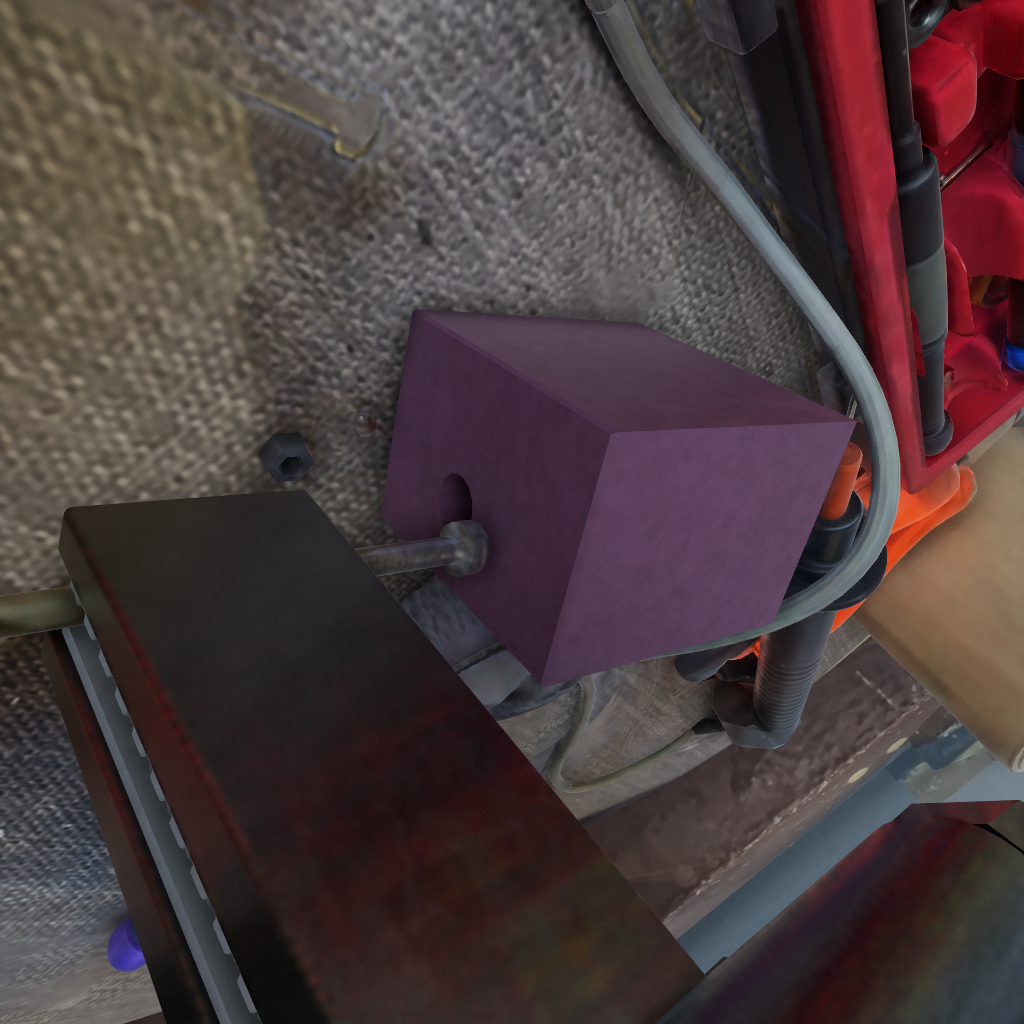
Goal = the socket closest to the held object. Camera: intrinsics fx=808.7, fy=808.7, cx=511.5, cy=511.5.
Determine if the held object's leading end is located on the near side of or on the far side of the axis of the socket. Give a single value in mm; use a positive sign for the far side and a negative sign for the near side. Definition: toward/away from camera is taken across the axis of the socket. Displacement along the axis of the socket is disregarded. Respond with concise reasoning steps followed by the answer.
Leading end at (476, 546), socket at (455, 505)
Gap along the axis ≈ 0.6 mm
Pushed straight in, it lands at (480, 545)
Its miss has a component of 19.9 px to the near side
Scale that way ≈ 4.04 px/mm
Offset = 19.9 / 4.04 = 4.9 mm
Answer: -4.9

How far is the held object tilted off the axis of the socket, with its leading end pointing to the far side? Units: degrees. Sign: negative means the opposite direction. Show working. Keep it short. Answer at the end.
If it were straight, the held object would be seen about 57° from end-on
It's seen about 49° from end-on
Its tail end leans 57 - 49 = 8° to the near side, so its leading end points to the far side
Answer: 8
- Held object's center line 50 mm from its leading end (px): (54, 609)
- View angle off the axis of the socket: 58°
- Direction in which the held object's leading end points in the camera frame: [0.71, -0.08, 0.70]
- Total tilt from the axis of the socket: 8°
